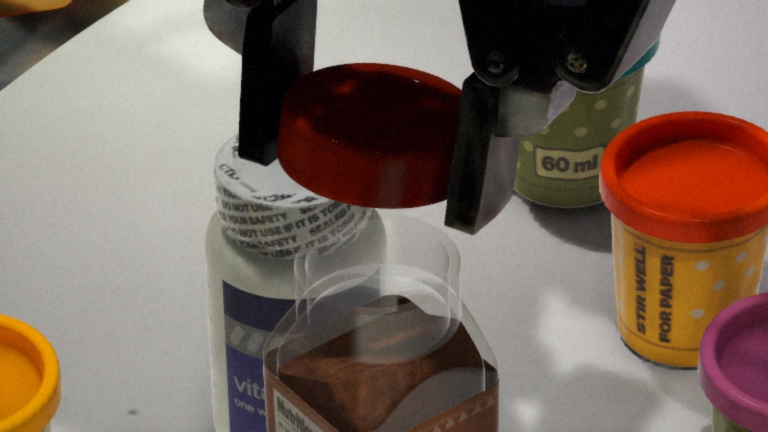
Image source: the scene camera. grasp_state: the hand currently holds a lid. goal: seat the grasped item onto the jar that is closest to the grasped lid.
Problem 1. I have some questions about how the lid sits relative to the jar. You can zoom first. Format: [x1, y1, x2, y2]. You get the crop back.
[230, 0, 570, 340]
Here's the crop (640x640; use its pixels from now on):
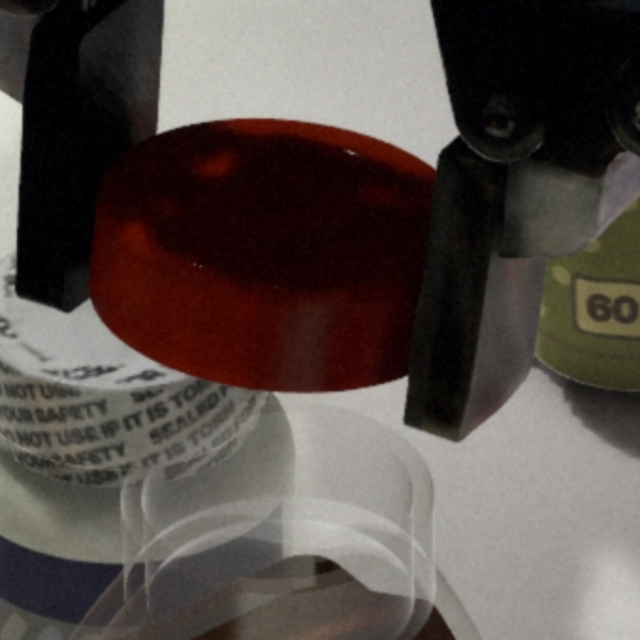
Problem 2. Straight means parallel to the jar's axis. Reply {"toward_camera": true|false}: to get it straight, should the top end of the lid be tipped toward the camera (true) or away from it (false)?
{"toward_camera": true}
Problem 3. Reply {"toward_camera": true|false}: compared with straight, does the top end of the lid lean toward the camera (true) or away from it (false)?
{"toward_camera": false}
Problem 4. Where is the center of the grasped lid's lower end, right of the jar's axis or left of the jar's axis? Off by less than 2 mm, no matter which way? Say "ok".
ok
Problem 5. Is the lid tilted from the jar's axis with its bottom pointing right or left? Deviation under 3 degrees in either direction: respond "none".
left
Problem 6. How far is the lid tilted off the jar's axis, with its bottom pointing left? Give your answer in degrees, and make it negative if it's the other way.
6.7
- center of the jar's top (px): [277, 492]
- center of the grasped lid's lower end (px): [275, 302]
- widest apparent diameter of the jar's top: 313 px
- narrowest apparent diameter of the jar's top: 190 px
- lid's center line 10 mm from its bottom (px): [283, 227]
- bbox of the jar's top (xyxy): [120, 400, 433, 590]
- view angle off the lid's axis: 61.8 degrees
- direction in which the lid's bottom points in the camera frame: [-0.09, 0.87, 0.49]
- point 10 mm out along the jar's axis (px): [275, 426]
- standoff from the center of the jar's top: 28.6 mm
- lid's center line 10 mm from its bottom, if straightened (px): [273, 233]
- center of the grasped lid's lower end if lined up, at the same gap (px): [272, 301]
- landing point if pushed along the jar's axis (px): [280, 494]
